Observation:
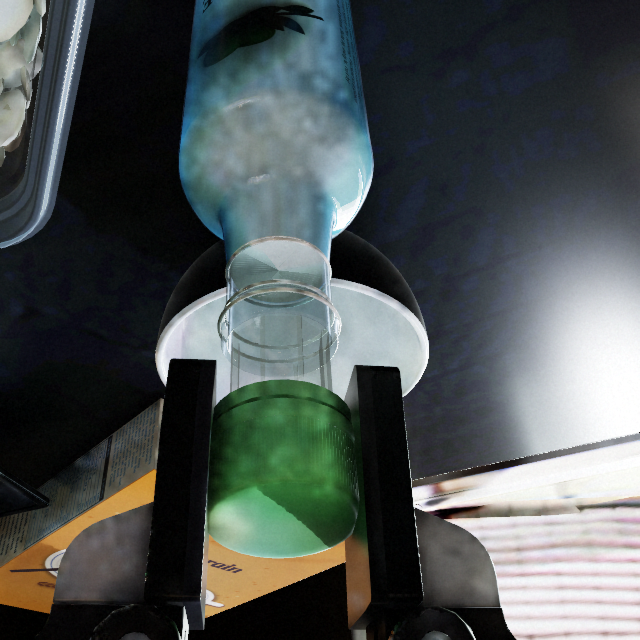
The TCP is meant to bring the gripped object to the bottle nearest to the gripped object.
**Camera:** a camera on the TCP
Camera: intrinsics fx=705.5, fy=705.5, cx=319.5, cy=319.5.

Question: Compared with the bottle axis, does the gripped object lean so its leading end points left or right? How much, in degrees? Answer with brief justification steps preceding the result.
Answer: Leading end at (281, 425)
10 mm back along its center line: (281, 475)
If it were straight, that would be at (282, 479)
The difference has a component of 0.3 px left
At about 6.12 px/mm, that's 0.3 / 6.12 = 0.0 mm
Its rear end leans asin(0.0 / 10) = 0° that way
Answer: 0 deg
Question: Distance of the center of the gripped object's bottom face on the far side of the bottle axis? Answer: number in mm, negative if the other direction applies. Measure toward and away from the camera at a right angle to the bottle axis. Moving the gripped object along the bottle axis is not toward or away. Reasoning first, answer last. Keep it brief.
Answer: Leading end at (281, 425), bottle at (281, 403)
Gap along the axis ≈ 9.9 mm
Pushed straight on, it lands at (280, 377)
Its miss has a component of 26.5 px closer to the camera
Scale that way ≈ 2.83 px/mm
Offset = 26.5 / 2.83 = 9.4 mm
Answer: -9.4
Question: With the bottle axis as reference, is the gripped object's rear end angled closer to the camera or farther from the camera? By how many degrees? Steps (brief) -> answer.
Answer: If it were straight, the gripped object would be seen about 61° from end-on
It's seen about 53° from end-on
Its rear end leans 61 - 53 = 8° closer to the camera, so its leading end points farther from the camera
Answer: 8 deg closer
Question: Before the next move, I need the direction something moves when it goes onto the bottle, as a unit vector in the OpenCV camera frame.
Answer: [-0.05, -0.79, 0.61]
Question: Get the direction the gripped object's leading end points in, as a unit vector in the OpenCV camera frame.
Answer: [-0.05, -0.70, 0.71]
